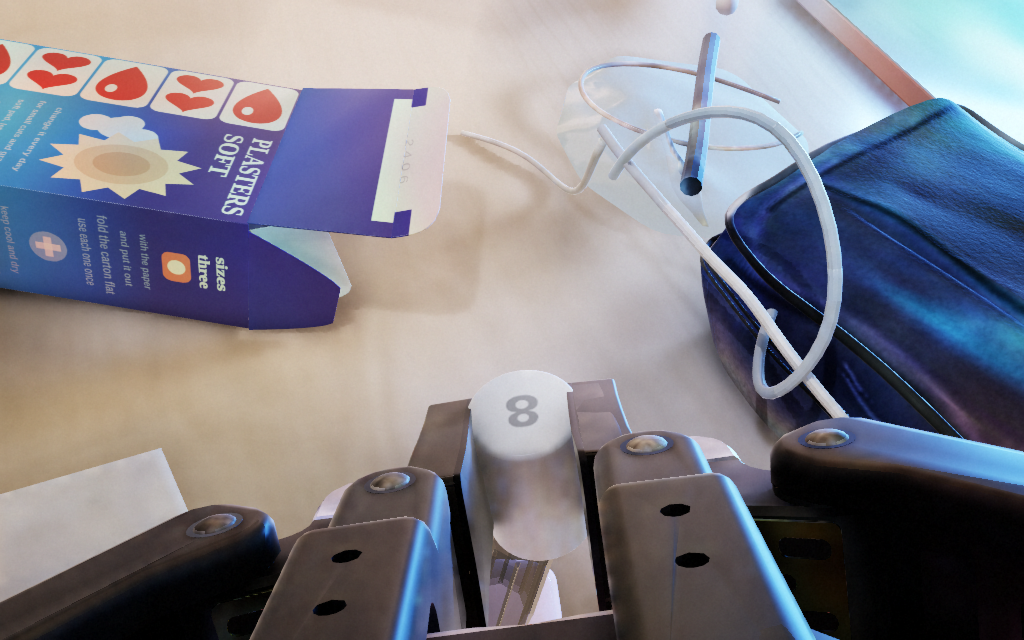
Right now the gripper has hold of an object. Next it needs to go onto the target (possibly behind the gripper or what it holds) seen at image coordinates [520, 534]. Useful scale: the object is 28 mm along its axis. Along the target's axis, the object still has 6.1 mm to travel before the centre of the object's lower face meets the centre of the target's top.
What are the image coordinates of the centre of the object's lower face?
x=541, y=514
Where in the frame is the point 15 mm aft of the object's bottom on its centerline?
x=531, y=461
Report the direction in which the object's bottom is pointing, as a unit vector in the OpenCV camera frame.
[0.13, 0.70, 0.71]
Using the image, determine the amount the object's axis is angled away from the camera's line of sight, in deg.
34°
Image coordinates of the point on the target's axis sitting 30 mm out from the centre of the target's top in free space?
x=555, y=420
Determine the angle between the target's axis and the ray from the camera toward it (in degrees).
36°
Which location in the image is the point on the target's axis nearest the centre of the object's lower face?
x=526, y=514
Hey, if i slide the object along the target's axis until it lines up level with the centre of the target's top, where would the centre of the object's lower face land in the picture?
x=534, y=535
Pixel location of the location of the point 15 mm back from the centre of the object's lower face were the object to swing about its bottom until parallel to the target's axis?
x=559, y=458
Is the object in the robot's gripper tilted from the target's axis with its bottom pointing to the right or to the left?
right
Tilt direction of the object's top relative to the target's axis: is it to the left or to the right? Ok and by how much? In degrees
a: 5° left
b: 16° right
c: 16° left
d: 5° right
c
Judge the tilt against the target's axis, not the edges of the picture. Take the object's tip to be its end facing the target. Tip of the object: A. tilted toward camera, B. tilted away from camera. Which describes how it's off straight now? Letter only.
B
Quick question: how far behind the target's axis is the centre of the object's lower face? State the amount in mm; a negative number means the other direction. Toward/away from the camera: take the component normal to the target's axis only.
0.9
